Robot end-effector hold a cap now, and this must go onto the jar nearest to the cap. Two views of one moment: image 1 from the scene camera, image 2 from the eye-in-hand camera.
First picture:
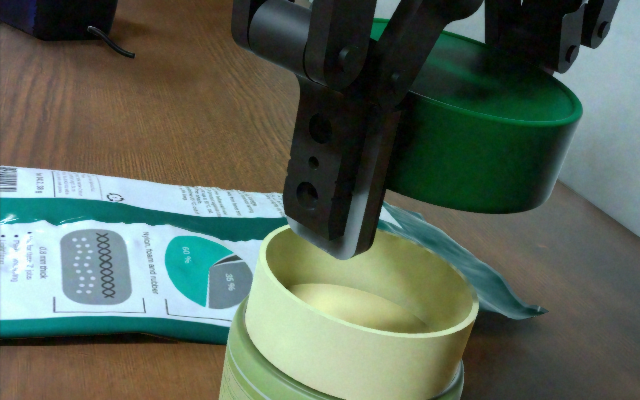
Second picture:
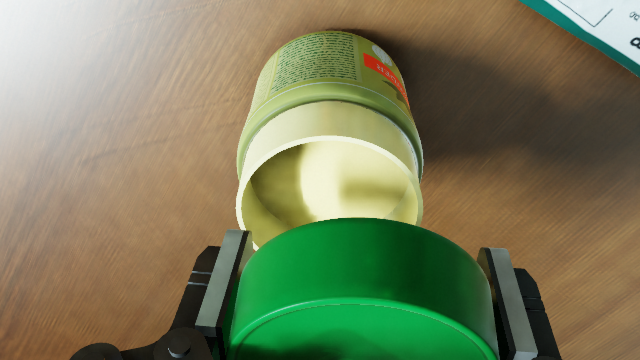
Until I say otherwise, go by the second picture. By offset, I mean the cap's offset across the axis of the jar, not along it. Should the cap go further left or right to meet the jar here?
left
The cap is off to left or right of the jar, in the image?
Right
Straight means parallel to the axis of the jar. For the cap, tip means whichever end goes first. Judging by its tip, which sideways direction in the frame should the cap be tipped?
Left
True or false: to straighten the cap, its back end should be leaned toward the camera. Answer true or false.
true
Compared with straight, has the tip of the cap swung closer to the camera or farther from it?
closer
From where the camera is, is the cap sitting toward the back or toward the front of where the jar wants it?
back
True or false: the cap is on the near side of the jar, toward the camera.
False
